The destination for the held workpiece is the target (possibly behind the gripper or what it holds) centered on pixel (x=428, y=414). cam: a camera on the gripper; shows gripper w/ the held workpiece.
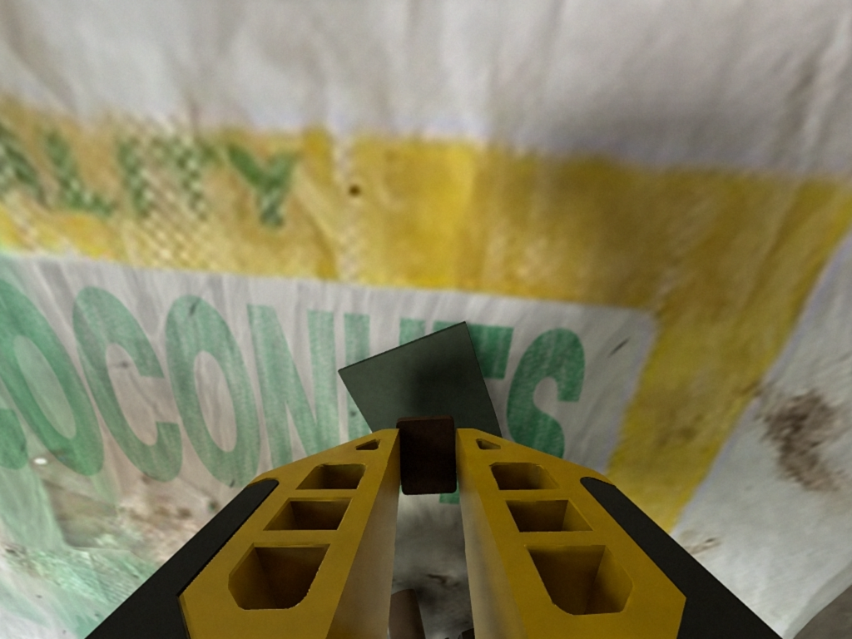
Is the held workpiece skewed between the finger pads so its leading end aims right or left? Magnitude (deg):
Hard to tell from this view: somewhere between 25 deg left and 9 deg right. I'd look again from closer, or from another side.
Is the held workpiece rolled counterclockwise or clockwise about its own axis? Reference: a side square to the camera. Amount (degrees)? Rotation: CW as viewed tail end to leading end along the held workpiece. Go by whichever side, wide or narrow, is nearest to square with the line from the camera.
3 deg counterclockwise
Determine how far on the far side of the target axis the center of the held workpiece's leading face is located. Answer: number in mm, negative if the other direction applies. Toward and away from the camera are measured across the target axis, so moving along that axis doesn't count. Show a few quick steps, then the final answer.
Leading end at (427, 453), target at (428, 414)
Gap along the axis ≈ 24.1 mm
Pushed straight on, it lands at (428, 401)
Its miss has a component of 13.2 px toward the camera
Scale that way ≈ 2.27 px/mm
Offset = 13.2 / 2.27 = 5.8 mm
Answer: -5.8
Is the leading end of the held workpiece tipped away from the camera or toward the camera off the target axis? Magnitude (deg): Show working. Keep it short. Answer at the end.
If it were straight, the held workpiece would be seen about 46° from end-on
It's seen about 35° from end-on
Its tail end leans 46 - 35 = 11° toward the camera, so its leading end points away from the camera
Answer: 11 deg away
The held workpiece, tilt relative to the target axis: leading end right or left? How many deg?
1 deg left
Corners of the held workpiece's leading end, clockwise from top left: (396, 417), (453, 414), (456, 488), (402, 491)
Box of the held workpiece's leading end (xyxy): [396, 414, 456, 491]
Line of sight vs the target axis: 40 deg
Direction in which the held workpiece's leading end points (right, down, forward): [0.00, -0.22, 0.97]
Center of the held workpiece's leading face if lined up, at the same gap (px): (427, 468)
